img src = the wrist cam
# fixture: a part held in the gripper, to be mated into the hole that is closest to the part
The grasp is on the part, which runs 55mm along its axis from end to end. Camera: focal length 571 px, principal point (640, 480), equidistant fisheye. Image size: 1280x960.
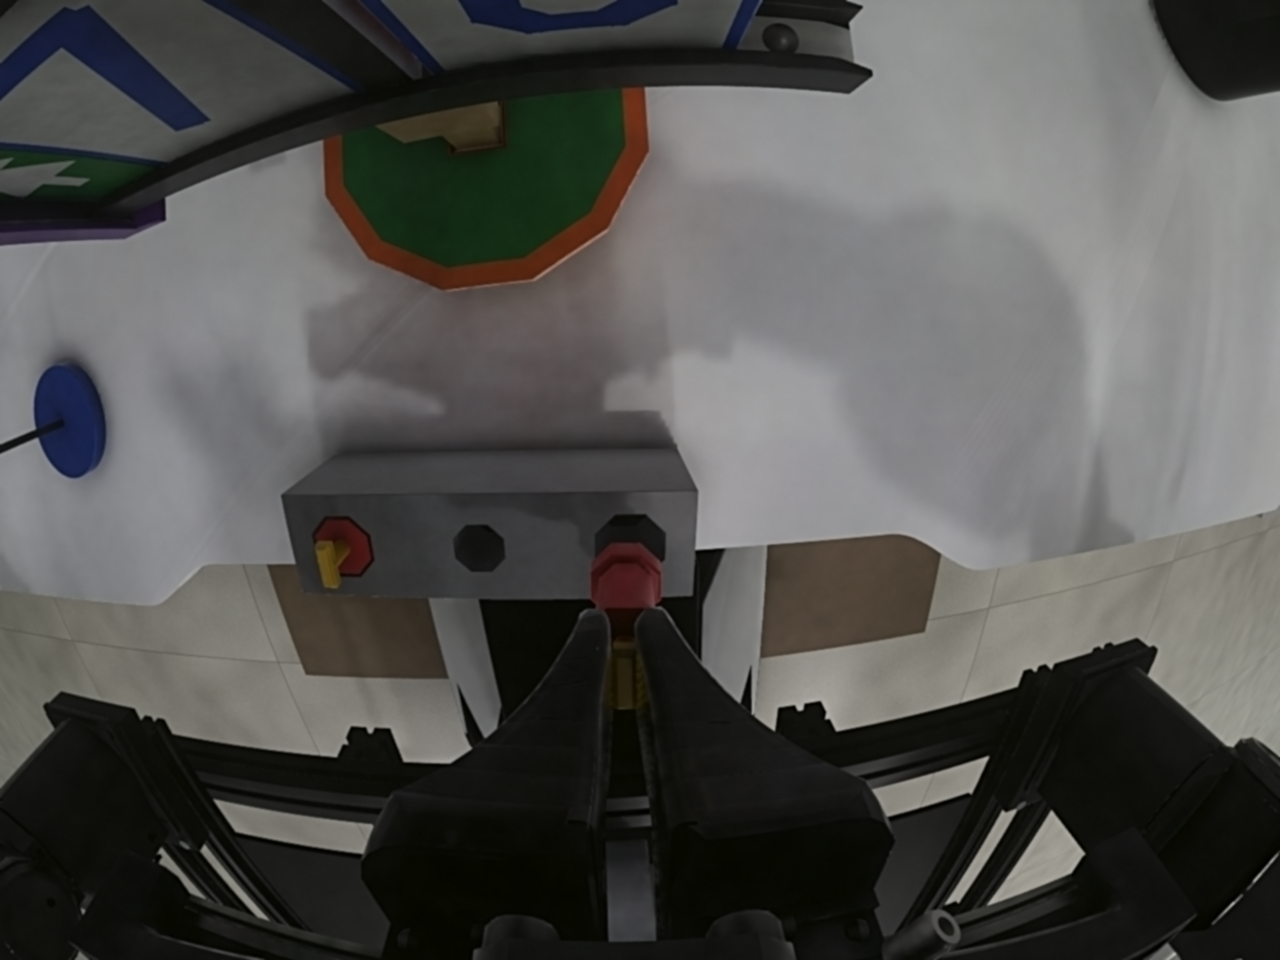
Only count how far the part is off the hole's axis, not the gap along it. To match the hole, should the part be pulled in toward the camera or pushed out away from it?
Pulled in
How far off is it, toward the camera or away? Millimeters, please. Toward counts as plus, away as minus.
-1.7 mm
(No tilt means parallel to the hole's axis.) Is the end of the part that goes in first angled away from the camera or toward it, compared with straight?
away
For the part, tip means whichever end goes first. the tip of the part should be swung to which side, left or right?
left
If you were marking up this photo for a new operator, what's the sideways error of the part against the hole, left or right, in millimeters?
Left, 2.2 mm
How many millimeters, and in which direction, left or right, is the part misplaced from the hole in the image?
2.2 mm, left
